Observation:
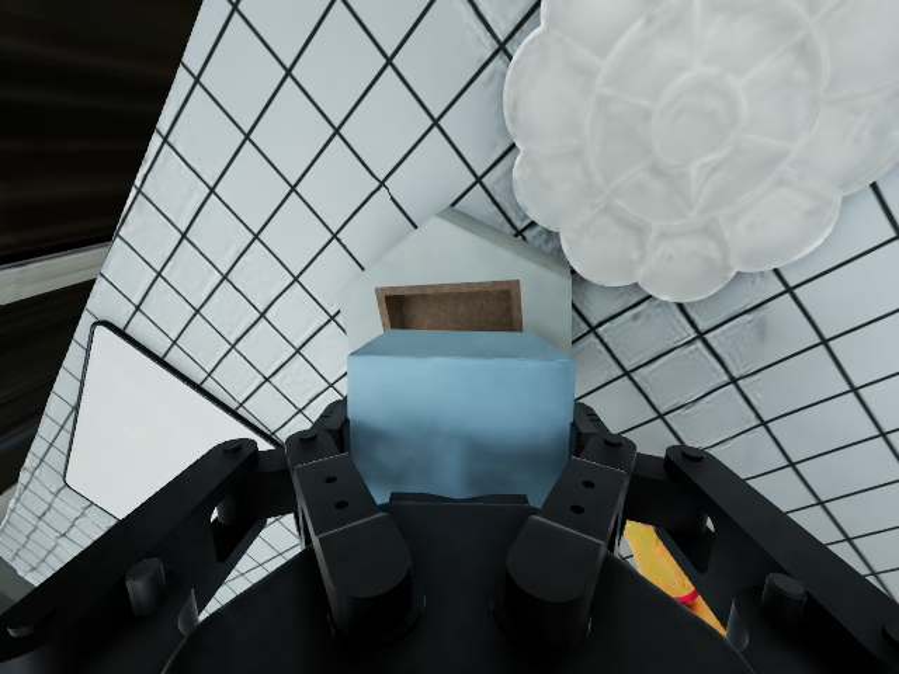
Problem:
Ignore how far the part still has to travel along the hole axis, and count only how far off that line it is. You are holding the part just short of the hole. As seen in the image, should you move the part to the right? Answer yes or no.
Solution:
No
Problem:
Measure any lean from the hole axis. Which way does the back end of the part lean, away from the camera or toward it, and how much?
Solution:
Toward the camera, 21 degrees.
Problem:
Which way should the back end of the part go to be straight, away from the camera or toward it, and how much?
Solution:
Away from the camera, 21 degrees.
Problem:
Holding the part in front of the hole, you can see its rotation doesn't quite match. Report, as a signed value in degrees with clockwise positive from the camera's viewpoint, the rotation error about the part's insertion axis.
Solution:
+6 degrees
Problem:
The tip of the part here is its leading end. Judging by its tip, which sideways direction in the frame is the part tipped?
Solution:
Left
